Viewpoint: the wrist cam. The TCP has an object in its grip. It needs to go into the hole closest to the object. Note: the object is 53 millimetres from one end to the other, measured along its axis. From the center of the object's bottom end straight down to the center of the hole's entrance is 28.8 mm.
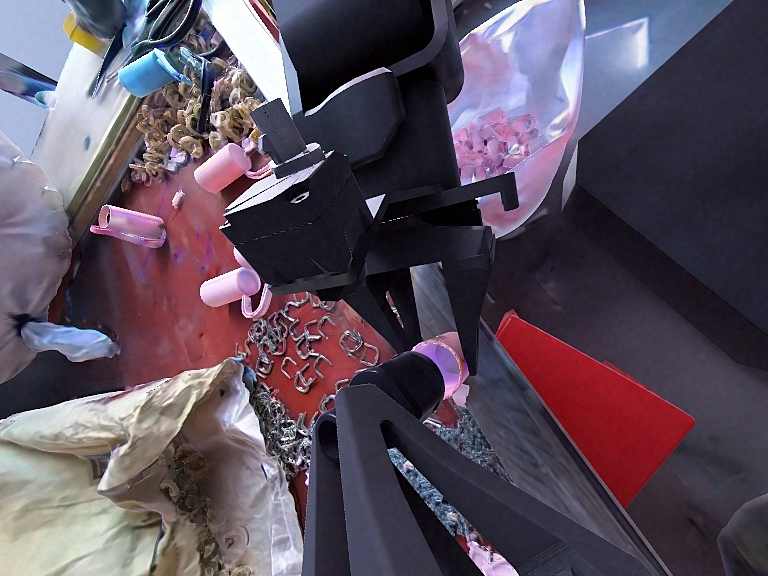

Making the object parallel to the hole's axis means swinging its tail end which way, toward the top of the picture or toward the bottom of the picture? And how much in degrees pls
5.0° up

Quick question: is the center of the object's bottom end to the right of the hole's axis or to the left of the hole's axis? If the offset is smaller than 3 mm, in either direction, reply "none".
none

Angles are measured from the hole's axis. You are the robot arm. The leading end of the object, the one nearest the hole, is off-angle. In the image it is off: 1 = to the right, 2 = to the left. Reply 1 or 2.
1

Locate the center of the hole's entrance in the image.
(432, 370)

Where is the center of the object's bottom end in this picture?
(415, 381)

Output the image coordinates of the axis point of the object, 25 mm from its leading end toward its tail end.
(384, 403)

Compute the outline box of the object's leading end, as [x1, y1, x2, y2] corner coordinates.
[389, 350, 445, 413]

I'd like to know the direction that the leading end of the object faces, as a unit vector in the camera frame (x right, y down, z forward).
[0.55, -0.03, 0.84]

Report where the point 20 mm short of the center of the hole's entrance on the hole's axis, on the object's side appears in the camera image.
(421, 378)

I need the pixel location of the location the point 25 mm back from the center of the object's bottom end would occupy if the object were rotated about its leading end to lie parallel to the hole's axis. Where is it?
(393, 398)

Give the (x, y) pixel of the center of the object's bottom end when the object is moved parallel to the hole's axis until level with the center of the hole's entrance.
(433, 369)

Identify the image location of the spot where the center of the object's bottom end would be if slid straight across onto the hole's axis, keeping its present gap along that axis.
(415, 383)

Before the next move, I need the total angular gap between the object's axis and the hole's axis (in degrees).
9.8
